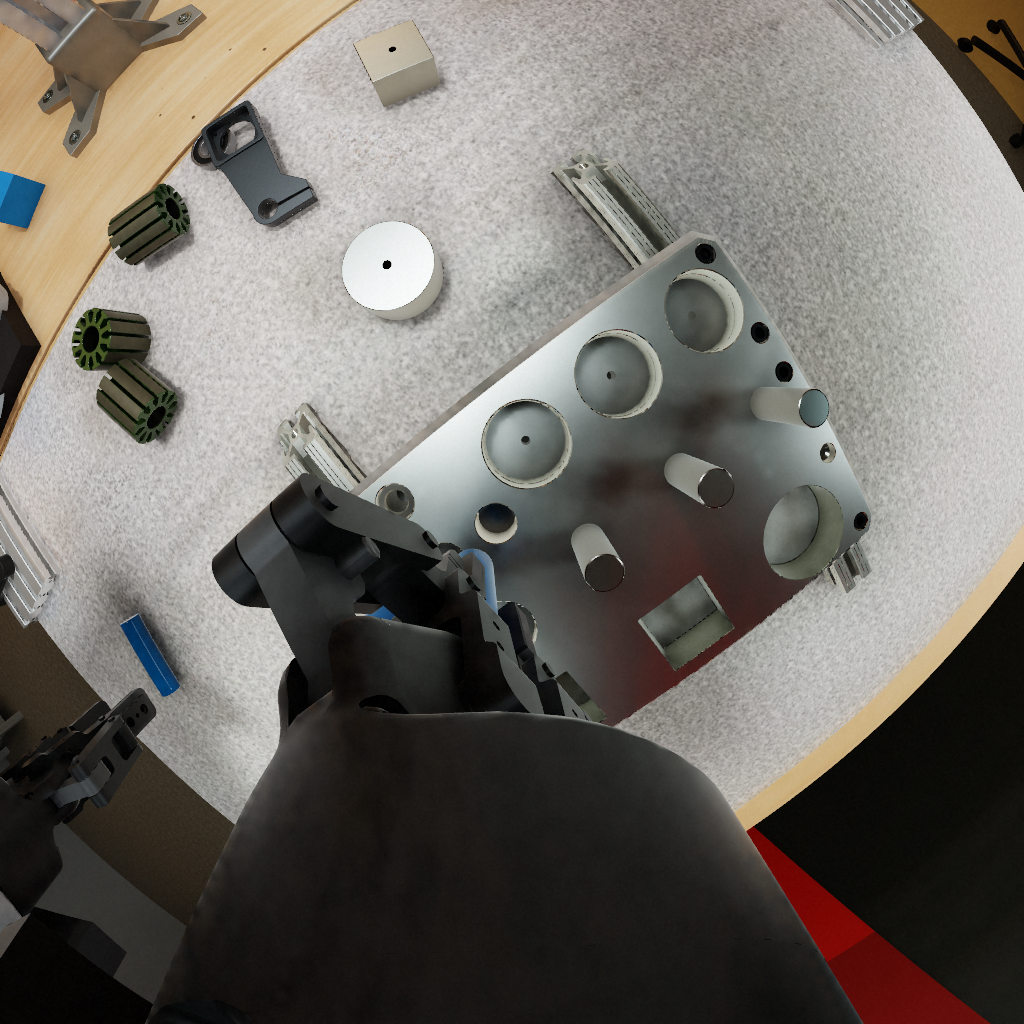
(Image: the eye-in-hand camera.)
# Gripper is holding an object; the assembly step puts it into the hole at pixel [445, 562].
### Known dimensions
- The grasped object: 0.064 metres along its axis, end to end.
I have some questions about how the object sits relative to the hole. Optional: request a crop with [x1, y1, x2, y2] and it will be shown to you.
[380, 430, 570, 620]
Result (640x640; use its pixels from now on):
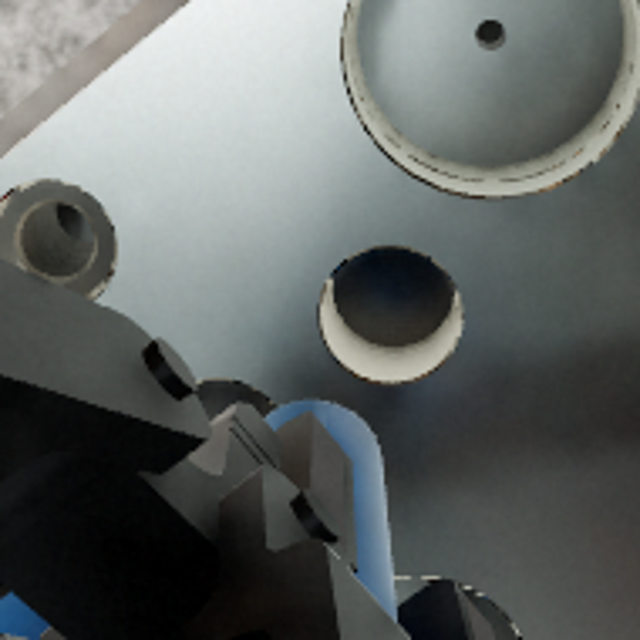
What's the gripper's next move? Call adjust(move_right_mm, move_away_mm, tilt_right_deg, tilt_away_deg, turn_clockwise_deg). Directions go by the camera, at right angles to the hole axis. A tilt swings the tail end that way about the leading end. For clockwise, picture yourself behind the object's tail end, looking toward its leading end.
adjust(-12.5, 5.1, -3, 2, 0)
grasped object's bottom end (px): [312, 464]
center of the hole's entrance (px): [220, 445]
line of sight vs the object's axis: 18.7°
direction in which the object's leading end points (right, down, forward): [-0.06, -0.22, 0.97]
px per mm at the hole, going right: 7.3
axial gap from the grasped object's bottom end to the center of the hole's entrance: 10 mm
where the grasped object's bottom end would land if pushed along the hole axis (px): [318, 439]
